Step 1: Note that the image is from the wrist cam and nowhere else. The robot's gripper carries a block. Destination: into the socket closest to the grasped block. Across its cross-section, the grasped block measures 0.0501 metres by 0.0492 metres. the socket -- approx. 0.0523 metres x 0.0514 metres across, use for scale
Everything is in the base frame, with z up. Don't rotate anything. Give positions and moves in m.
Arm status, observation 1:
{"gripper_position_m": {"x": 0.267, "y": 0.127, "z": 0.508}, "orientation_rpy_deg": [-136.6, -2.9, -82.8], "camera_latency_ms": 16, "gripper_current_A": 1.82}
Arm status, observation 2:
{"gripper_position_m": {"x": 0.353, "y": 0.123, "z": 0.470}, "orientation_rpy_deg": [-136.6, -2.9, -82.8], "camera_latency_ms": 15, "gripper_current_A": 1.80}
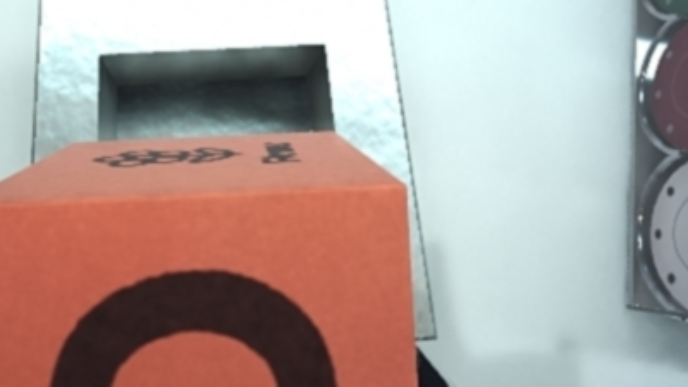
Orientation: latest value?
[-136.6, -2.9, -82.8]
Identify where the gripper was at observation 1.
{"x": 0.267, "y": 0.127, "z": 0.508}
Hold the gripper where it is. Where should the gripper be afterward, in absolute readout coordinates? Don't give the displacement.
{"x": 0.353, "y": 0.123, "z": 0.470}
